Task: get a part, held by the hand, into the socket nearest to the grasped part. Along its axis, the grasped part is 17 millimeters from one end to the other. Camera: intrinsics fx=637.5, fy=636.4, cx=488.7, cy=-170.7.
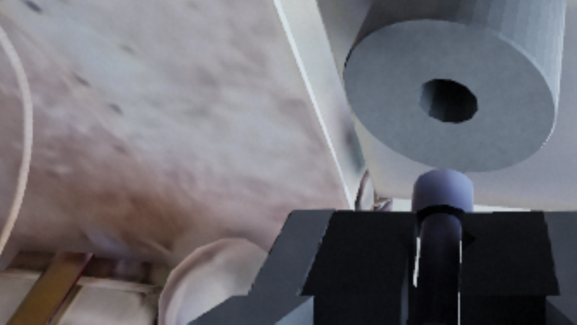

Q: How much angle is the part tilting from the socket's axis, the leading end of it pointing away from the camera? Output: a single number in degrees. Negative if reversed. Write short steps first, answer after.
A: If it were straight, the part would be seen about 58° from end-on
It's seen about 55° from end-on
Its tail end leans 58 - 55 = 3° toward the camera, so its leading end points away from the camera
Final answer: 3
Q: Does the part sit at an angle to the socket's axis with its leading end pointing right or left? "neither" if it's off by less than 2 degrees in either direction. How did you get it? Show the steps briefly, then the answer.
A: Leading end at [443, 188]
10 mm back along its center line: [438, 268]
If it were straight, that would be at [424, 268]
The difference has a component of 13.6 px right
At about 8.52 px/mm, that's 13.6 / 8.52 = 1.6 mm
Its tail end leans asin(1.6 / 10) = 9° that way, so its leading end points left
Final answer: Left
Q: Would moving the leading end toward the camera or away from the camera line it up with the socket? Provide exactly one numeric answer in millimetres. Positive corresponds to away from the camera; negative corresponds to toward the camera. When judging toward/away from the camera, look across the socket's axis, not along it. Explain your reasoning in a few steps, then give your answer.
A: Leading end at [443, 188], socket at [447, 101]
Gap along the axis ≈ 15.4 mm
Pushed straight in, it lands at [466, 94]
Its miss has a component of 12.2 px toward the camera
Scale that way ≈ 4.41 px/mm
Offset = 12.2 / 4.41 = 2.8 mm
Final answer: 2.8
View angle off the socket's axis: 52 degrees
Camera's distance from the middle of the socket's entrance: 10.8 cm
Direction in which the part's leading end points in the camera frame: [-0.01, -0.43, 0.90]
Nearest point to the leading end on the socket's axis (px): [422, 195]
